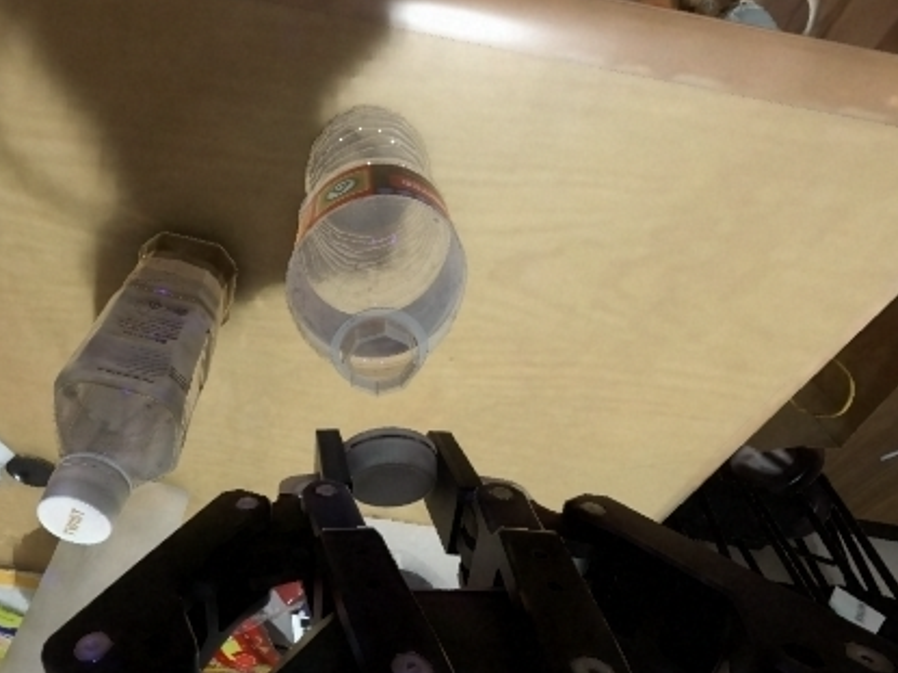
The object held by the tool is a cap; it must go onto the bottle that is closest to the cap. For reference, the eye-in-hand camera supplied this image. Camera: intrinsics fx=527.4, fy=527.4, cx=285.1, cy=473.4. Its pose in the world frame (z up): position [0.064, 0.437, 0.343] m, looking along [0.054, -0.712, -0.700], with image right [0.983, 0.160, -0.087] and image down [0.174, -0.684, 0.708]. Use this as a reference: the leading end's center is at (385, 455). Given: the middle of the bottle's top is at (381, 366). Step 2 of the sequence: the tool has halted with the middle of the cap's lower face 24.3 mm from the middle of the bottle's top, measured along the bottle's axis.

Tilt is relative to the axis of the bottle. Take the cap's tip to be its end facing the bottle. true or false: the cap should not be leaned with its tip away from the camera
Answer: false

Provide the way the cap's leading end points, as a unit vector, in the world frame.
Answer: [-0.09, 0.14, -0.99]

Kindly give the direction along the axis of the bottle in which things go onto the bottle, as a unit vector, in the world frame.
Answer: [0.00, 0.00, -1.00]

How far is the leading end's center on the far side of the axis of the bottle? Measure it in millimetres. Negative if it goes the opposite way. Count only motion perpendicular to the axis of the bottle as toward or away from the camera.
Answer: 16

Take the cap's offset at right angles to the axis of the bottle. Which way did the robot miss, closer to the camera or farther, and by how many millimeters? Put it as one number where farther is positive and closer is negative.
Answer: +16 mm

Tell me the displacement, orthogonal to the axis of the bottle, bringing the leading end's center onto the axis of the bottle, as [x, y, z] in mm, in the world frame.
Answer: [-4.8, 15.0, 0.0]

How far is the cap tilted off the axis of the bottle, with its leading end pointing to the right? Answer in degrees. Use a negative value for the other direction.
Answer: -2.3

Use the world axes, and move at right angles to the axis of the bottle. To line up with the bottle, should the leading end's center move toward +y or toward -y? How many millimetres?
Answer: +y, 15 mm

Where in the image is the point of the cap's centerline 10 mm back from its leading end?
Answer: (388, 482)

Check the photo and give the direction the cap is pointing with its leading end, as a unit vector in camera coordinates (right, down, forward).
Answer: [0.02, -0.81, 0.59]

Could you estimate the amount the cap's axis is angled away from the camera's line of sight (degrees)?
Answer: 52.4 degrees

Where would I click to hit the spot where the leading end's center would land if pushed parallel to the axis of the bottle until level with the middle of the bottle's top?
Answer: (382, 405)
